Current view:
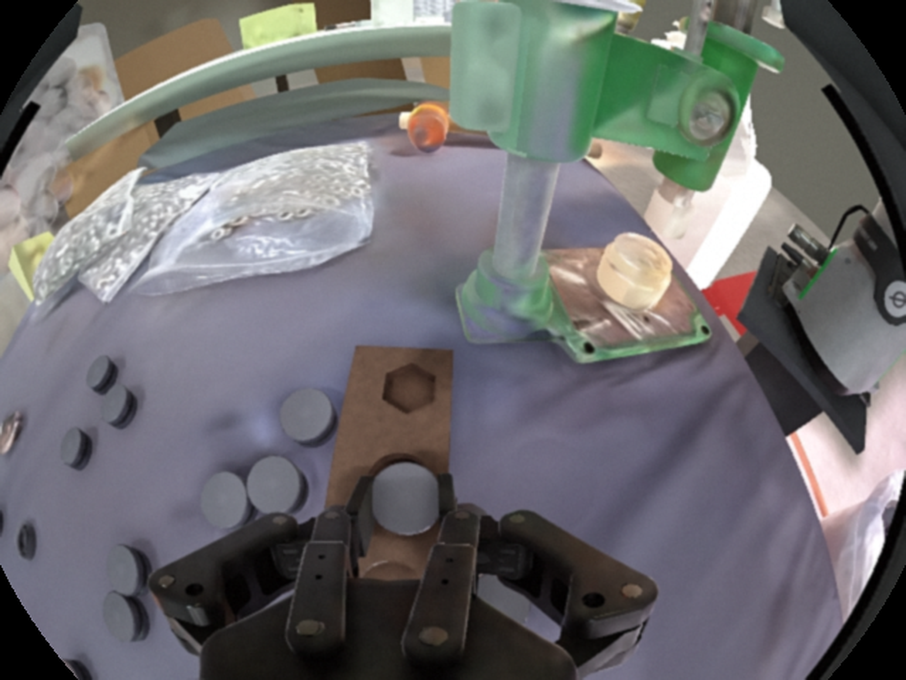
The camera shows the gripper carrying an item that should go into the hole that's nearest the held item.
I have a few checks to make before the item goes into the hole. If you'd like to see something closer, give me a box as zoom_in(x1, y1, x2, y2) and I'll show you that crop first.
zoom_in(340, 430, 530, 620)
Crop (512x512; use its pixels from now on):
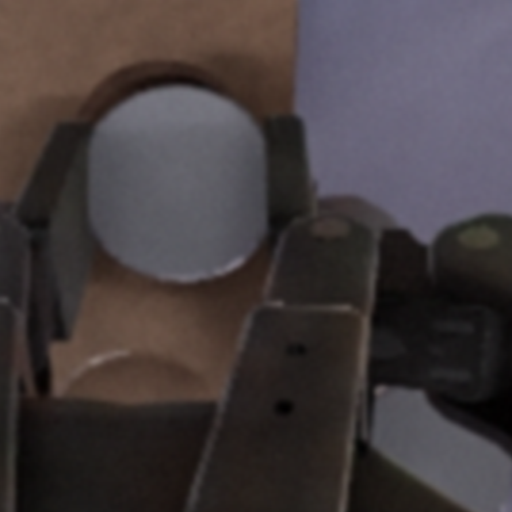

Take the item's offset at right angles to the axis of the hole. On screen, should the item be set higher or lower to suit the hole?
higher

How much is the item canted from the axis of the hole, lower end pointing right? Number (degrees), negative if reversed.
0.1

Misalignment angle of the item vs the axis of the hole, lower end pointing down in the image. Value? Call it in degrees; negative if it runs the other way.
-4.2

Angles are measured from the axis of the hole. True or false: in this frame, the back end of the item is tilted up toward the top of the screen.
False
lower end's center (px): (186, 191)
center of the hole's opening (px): (160, 144)
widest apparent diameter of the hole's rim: 181 px
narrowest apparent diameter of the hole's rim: 172 px
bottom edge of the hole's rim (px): (155, 232)
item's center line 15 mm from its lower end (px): (177, 181)
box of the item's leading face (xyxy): [96, 104, 278, 279]
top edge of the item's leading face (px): (189, 103)
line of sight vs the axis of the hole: 14.9 degrees
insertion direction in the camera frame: [-0.03, 0.60, 0.80]
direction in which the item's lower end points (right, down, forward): [-0.02, 0.54, 0.84]
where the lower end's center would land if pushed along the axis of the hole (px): (188, 195)
